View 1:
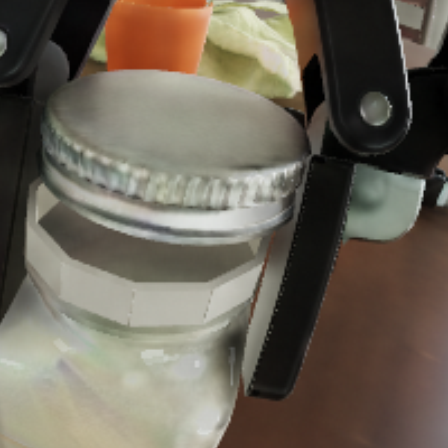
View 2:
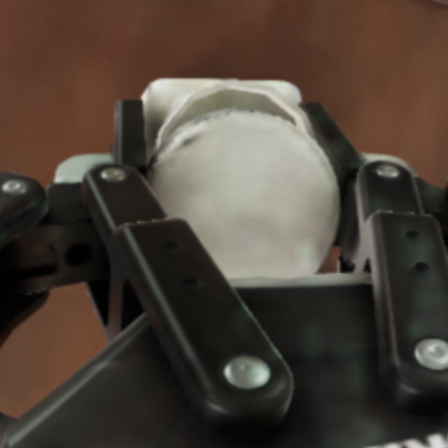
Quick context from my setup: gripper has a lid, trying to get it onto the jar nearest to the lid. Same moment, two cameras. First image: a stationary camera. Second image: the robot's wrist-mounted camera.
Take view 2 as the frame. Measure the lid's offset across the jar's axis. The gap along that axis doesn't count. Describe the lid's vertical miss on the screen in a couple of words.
Too far down
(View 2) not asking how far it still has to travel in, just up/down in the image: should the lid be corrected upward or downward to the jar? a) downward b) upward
b
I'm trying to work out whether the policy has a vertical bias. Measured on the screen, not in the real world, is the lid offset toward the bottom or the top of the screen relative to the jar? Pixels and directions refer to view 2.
Bottom
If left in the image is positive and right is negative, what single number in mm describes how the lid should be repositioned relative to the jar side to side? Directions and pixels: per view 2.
-1 mm
